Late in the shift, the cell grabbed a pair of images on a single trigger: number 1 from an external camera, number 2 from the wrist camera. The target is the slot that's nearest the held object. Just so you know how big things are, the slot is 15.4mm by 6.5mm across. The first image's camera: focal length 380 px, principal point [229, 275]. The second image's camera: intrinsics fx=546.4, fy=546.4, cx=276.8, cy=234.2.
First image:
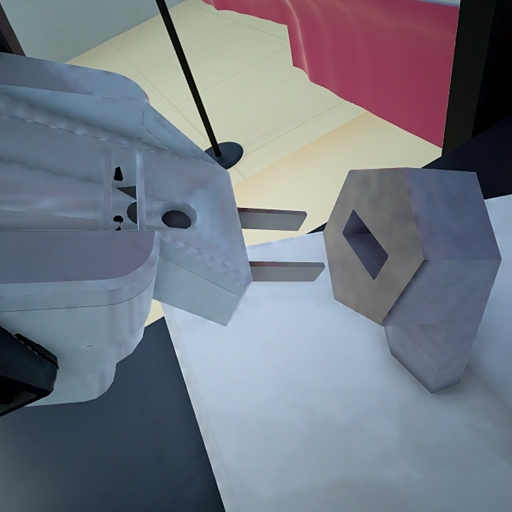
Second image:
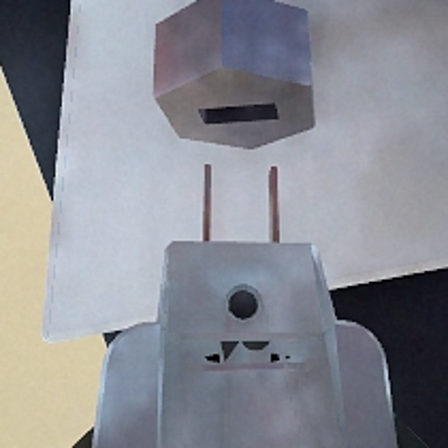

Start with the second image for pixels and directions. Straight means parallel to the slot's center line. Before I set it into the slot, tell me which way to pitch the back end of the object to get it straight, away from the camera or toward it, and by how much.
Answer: Away from the camera by 2°

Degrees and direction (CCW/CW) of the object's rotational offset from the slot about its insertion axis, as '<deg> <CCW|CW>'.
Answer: 13 CW
